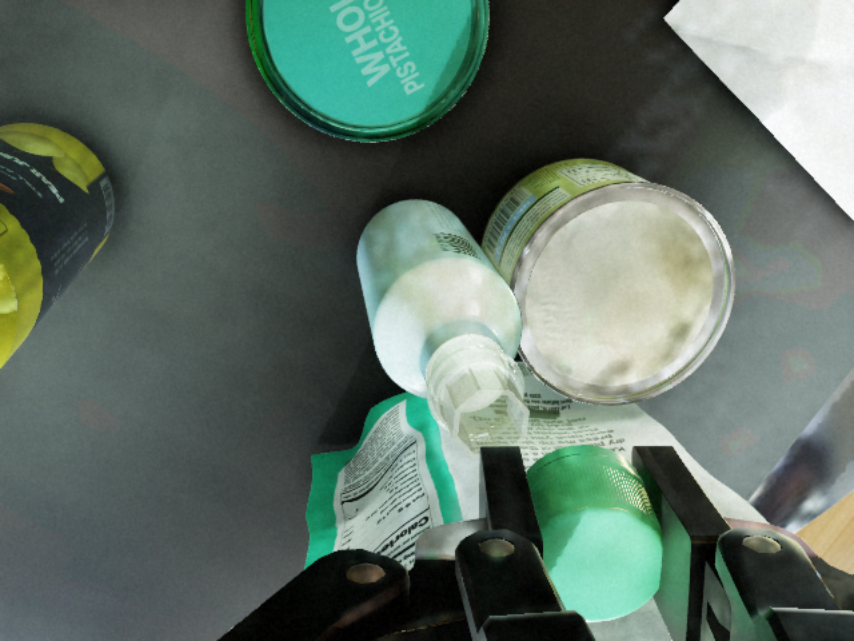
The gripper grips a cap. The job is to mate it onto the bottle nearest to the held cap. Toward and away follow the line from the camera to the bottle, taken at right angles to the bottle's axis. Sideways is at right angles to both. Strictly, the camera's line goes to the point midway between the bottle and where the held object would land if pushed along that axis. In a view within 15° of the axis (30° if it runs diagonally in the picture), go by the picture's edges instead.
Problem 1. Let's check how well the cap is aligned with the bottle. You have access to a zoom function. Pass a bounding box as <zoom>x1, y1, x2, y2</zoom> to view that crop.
<zoom>340, 180, 780, 620</zoom>
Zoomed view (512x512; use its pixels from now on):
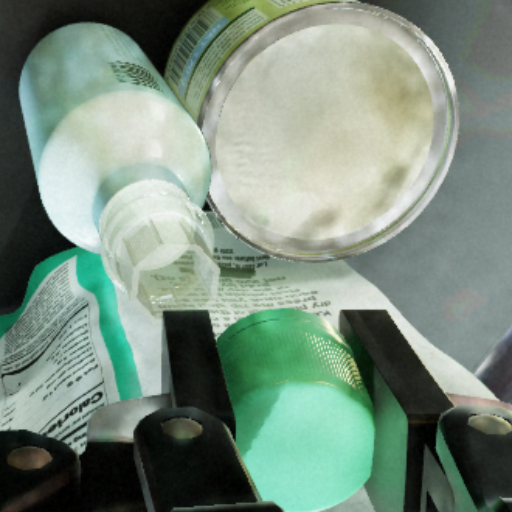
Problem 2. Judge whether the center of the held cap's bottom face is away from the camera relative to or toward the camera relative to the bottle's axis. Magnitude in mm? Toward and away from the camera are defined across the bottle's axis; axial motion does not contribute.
toward, 6 mm
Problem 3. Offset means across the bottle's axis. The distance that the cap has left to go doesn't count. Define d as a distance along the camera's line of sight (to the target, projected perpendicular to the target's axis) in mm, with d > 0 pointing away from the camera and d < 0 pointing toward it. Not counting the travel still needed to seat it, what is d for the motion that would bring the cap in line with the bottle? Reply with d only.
6
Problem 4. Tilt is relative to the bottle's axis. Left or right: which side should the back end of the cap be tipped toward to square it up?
Right
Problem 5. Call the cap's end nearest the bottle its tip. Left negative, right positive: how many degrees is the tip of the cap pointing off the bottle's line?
8.3°
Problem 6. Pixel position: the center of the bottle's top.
[175, 285]
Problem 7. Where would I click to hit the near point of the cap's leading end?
[249, 313]
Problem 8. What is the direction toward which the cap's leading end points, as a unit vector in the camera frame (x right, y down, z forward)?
[0.01, -0.37, 0.93]
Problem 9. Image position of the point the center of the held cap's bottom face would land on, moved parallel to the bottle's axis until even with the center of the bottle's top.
[203, 241]
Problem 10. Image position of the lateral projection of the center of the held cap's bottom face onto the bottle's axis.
[239, 428]
